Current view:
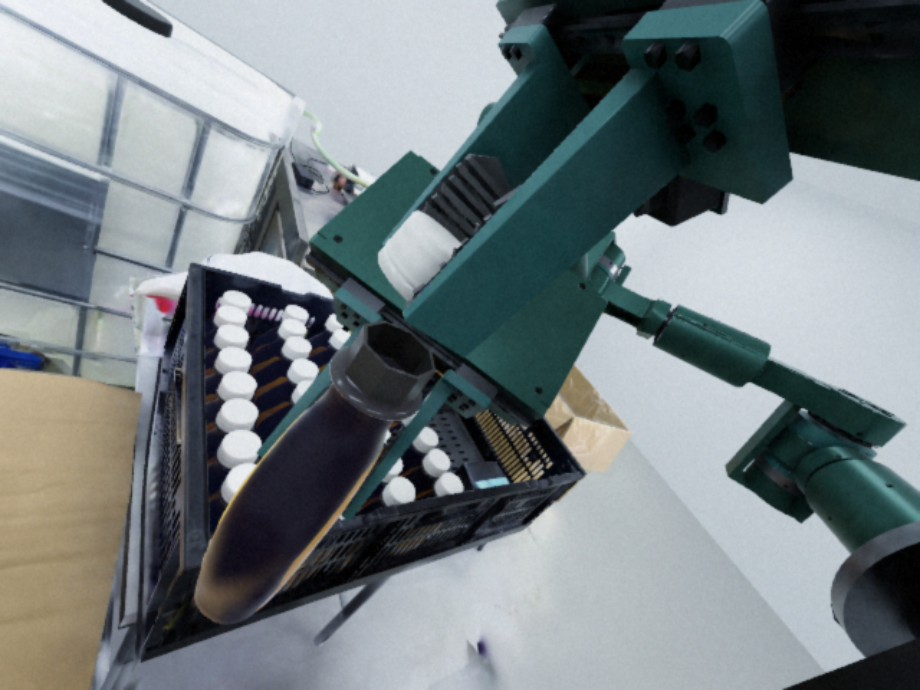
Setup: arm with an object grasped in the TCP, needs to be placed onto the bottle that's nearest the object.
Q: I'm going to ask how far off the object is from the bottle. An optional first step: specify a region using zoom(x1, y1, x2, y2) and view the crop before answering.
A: zoom(330, 250, 570, 490)
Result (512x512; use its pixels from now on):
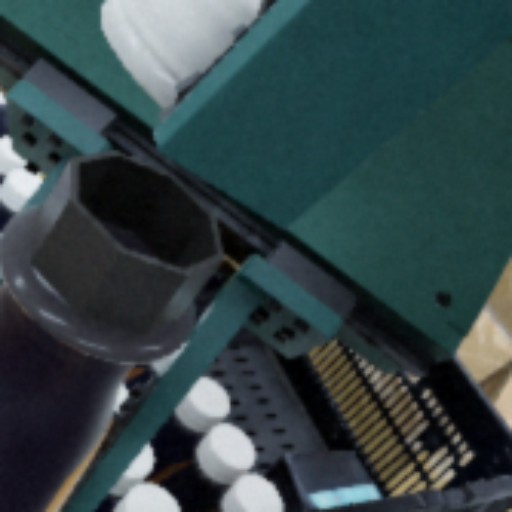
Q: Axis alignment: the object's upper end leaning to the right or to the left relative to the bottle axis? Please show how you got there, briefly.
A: Lower end at [194, 87]
10 mm back along its center line: [236, 41]
If it were straight, that would be at [228, 36]
The difference has a component of 9.9 px to the right
At about 6.6 px/mm, that's 9.9 / 6.6 = 1.5 mm
Its upper end leans asin(1.5 / 10) = 9° that way, so its lower end points to the left
So: Right
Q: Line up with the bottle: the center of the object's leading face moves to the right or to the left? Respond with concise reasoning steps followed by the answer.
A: Lower end at [194, 87], bottle at [149, 208]
Gap along the axis ≈ 24.0 mm
Pushed straight on, it lands at [122, 198]
Its miss has a component of 29.1 px to the left
Scale that way ≈ 5.87 px/mm
Offset = 29.1 / 5.87 = 5.0 mm
So: Right
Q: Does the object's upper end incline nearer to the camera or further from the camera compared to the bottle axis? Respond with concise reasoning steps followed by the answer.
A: Lower end at [194, 87]
10 mm back along its center line: [236, 41]
If it were straight, that would be at [228, 36]
The difference has a component of 1.3 px further from the camera
At about 1.79 px/mm, that's 1.3 / 1.79 = 0.7 mm
Its upper end leans asin(0.7 / 10) = 4° that way, so its lower end points nearer to the camera
So: Further
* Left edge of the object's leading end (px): [104, 5]
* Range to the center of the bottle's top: 13.6 cm
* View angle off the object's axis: 74°
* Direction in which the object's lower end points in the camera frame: [-0.68, 0.66, 0.31]
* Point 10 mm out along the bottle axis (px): [179, 166]
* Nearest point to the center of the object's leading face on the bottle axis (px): [223, 101]
